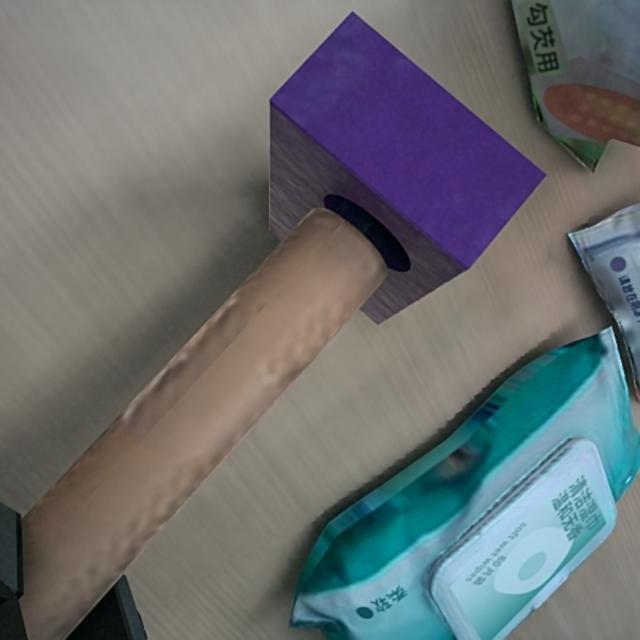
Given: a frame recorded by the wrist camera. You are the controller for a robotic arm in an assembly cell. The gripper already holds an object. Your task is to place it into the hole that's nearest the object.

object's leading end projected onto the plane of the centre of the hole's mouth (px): (355, 236)
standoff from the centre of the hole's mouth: 2.0 mm
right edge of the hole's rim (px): (408, 271)
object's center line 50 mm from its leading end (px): (229, 375)
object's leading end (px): (351, 242)
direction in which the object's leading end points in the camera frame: [0.66, -0.73, 0.15]
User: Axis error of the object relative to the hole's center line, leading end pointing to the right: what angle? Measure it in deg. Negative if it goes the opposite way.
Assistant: +1.4
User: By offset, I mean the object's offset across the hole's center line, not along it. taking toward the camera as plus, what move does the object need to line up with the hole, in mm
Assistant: +8.5 mm
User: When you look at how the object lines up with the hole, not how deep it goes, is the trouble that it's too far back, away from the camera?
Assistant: Yes
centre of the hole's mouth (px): (366, 234)
